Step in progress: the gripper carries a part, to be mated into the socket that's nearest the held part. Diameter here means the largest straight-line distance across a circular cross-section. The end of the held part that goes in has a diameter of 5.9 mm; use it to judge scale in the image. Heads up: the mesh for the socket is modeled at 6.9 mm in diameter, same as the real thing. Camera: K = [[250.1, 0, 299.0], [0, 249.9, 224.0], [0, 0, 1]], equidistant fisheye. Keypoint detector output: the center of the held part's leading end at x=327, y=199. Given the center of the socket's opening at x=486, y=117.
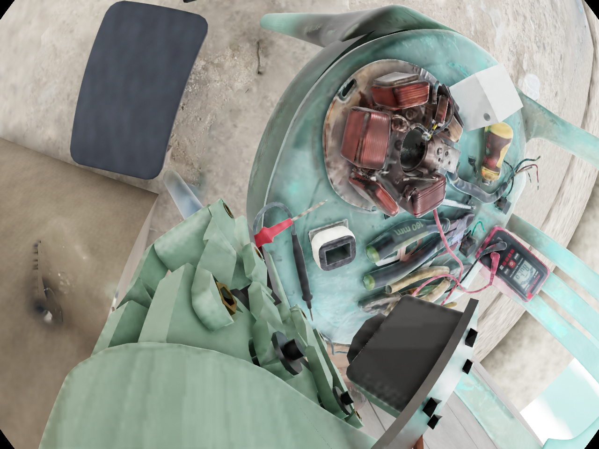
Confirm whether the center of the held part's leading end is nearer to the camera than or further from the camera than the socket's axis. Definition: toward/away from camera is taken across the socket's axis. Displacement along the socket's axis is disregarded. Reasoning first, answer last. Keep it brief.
Leading end at x=327, y=199, socket at x=486, y=117
Gap along the axis ≈ 145.7 mm
Pushed straight in, it lands at x=480, y=111
Its miss has a component of 2.6 px further from the camera
Scale that way ≈ 0.87 px/mm
Offset = 2.6 / 0.87 = 3.0 mm
Final answer: further
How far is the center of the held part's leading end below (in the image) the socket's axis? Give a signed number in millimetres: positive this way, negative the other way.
-6.8
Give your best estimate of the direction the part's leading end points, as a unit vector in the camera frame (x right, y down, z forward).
[0.86, -0.51, 0.00]
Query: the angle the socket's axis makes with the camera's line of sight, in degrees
39
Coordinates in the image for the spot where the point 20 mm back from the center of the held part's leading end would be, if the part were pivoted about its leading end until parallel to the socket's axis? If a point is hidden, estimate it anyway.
x=298, y=217
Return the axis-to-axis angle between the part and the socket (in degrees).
1
